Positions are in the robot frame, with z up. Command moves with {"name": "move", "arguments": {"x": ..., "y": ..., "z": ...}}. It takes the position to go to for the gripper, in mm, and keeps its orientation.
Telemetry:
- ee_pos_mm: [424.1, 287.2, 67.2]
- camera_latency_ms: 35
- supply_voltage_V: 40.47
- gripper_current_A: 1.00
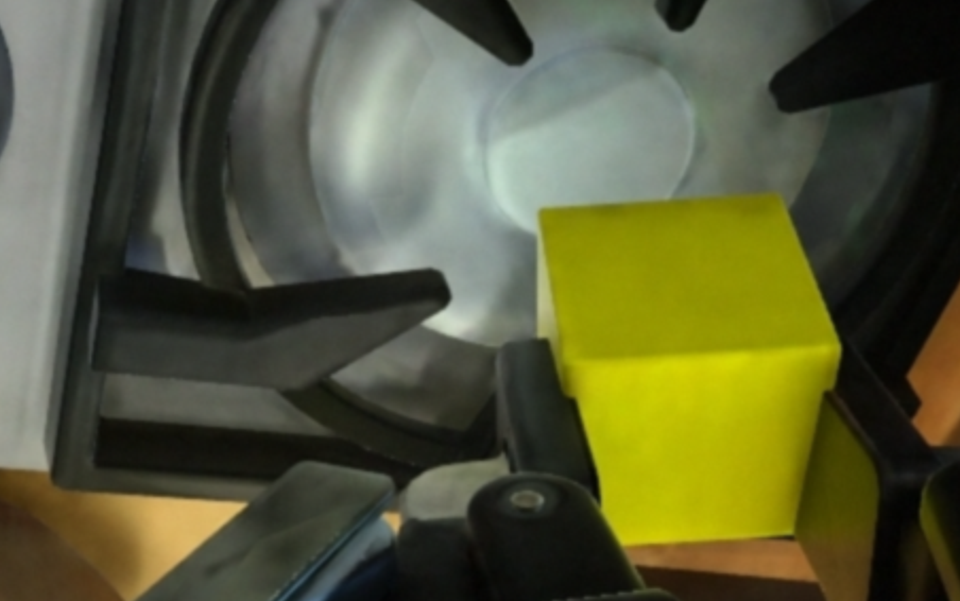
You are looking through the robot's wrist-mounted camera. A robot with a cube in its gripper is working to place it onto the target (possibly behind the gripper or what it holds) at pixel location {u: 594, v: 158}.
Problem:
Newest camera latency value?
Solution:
35 ms
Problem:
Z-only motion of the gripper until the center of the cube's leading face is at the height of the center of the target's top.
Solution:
{"name": "move", "arguments": {"x": 424.1, "y": 287.2, "z": 36.6}}
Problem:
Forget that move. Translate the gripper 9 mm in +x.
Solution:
{"name": "move", "arguments": {"x": 433.1, "y": 287.2, "z": 67.2}}
